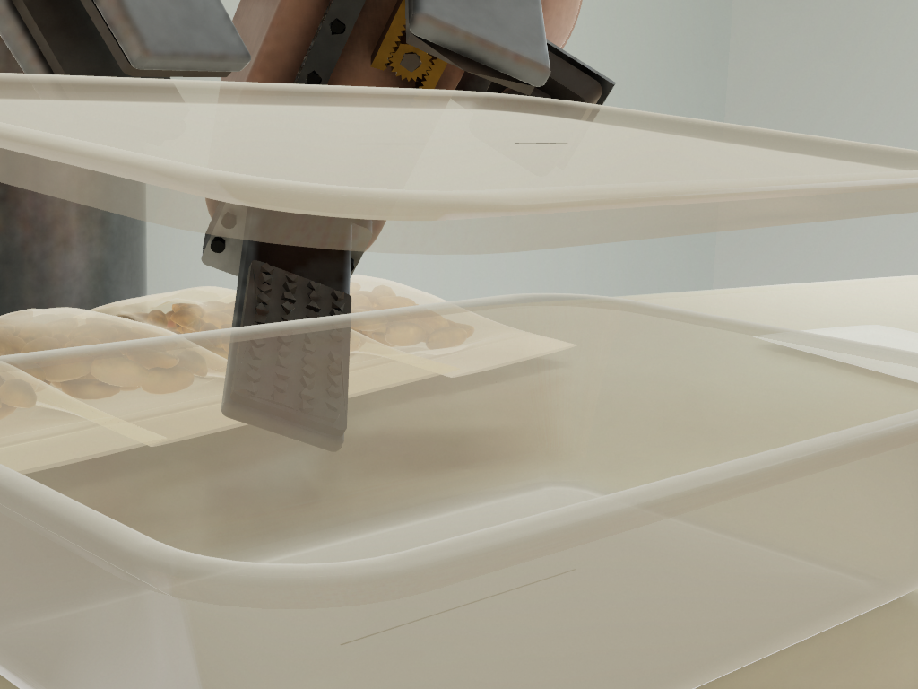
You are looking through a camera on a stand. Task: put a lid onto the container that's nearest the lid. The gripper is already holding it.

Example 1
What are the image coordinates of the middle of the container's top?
(475, 379)
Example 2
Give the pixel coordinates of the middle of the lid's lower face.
(461, 154)
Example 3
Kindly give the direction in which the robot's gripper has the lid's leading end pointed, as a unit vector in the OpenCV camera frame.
[-0.10, 0.97, 0.23]
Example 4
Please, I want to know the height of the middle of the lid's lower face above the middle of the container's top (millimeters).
36.0
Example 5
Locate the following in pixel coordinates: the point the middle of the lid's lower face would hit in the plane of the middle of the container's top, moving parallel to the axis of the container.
(453, 389)
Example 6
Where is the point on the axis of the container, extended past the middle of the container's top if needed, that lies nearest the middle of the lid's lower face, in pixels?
(484, 151)
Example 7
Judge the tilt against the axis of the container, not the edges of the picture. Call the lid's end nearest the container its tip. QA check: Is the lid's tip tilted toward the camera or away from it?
The tip is tilted 1.9° away from the camera.
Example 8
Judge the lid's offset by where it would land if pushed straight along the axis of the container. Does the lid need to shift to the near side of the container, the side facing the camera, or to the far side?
far
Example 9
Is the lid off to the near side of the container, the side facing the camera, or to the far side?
near
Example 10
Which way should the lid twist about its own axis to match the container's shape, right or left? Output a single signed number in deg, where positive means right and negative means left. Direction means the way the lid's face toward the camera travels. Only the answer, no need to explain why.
-6.4
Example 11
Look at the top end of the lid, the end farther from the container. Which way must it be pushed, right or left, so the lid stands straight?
Left
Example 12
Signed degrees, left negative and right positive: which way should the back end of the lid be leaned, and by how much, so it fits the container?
-3.7°
